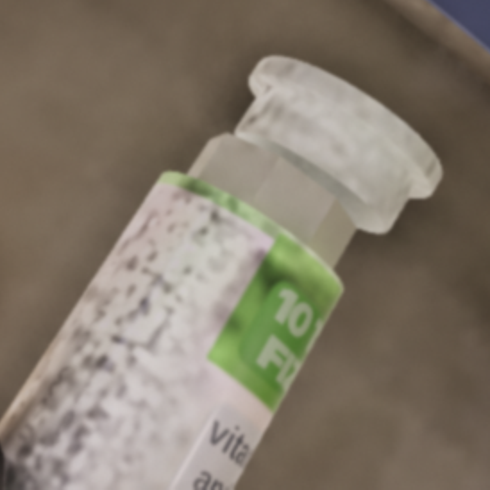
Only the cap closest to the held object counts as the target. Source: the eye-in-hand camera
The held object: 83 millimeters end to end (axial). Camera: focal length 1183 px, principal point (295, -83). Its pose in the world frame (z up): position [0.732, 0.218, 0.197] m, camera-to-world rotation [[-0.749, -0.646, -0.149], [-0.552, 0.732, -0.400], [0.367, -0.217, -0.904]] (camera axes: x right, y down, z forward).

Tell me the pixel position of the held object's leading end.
(282, 182)
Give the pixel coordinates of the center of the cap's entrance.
(310, 182)
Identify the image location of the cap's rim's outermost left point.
(236, 133)
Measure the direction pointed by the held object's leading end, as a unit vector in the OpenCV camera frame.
[0.52, -0.75, 0.41]
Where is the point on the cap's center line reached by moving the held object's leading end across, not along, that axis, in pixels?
(289, 215)
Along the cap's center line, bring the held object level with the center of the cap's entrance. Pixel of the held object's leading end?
(305, 145)
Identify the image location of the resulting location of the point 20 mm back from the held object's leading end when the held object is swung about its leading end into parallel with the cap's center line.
(201, 310)
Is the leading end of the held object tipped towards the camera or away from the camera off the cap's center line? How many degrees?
3.1° away
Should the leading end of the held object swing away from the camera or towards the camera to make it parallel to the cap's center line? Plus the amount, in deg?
3.1° towards
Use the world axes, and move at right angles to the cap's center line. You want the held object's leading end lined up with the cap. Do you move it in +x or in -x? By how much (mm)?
9.3 mm -x
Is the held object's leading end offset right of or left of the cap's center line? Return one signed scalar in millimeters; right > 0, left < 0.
-3.4
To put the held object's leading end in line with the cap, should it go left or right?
right
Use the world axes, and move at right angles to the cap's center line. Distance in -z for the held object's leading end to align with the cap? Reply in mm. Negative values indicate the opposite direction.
+18.3
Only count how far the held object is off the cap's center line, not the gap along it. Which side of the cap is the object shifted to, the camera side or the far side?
The camera side, 20.3 mm.
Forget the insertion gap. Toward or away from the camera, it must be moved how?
Away from the camera
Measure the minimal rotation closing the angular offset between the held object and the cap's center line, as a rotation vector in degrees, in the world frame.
[-3, 0, 0]
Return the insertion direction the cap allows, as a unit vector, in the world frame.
[0.04, -1.00, 0.04]
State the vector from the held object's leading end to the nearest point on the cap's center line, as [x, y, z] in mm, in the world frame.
[-9.3, -1.0, -18.3]
